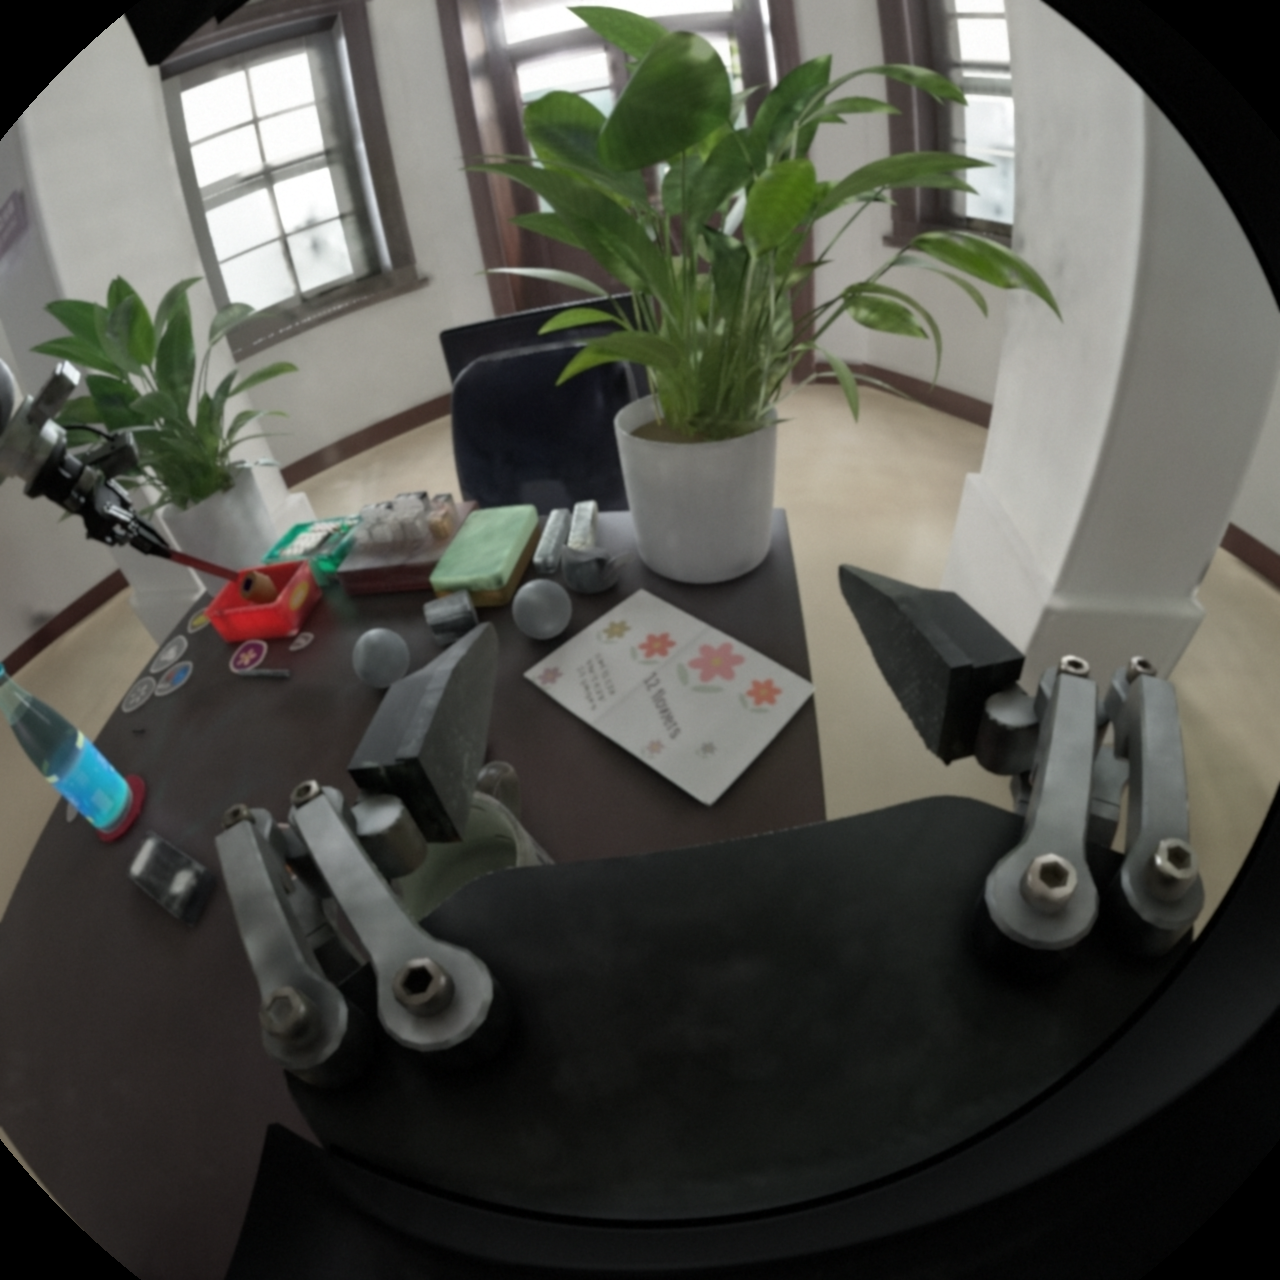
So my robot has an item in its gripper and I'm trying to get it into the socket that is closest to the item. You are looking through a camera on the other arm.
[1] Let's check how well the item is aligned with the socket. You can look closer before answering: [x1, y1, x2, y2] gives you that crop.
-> [170, 520, 270, 620]
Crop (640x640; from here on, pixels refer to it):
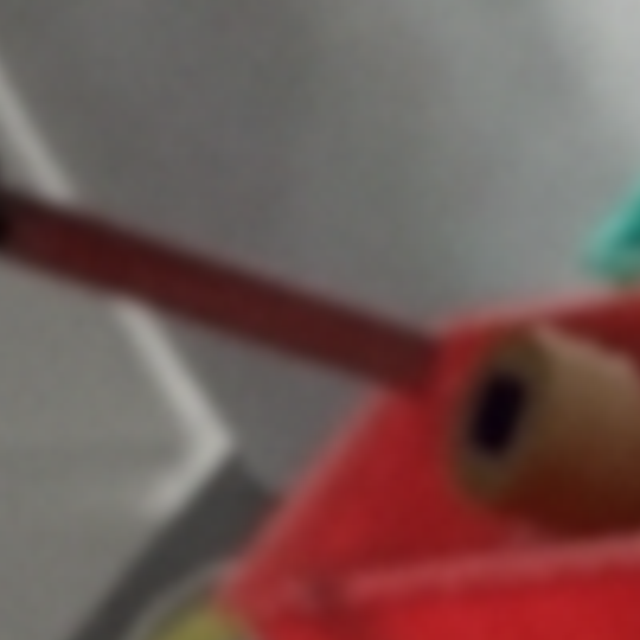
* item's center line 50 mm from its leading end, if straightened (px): [229, 283]
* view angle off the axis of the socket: 58°

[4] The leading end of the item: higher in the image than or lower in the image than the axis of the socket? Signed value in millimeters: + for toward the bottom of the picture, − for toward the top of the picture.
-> -4

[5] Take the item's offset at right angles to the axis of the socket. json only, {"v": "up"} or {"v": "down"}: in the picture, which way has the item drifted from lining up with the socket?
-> {"v": "up"}
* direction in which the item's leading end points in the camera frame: [0.34, 0.19, 0.92]
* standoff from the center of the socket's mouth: 20 mm
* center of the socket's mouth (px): [497, 414]

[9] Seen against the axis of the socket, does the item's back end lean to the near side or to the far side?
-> far side

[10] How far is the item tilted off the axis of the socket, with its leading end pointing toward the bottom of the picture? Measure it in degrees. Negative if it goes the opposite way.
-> -3
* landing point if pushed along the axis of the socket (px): [496, 391]

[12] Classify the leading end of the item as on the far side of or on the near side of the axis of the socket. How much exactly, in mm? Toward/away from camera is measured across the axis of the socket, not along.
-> Hard to tell from this view: somewhere between 0 mm and 12 mm to the far side. I'd look again from closer, or from another side.

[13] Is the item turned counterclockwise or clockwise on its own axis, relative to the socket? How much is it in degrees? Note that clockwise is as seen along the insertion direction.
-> Hard to tell from this view: probably between 11° clockwise and 25° counterclockwise. A closer look or another angle would help.
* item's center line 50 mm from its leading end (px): [217, 293]
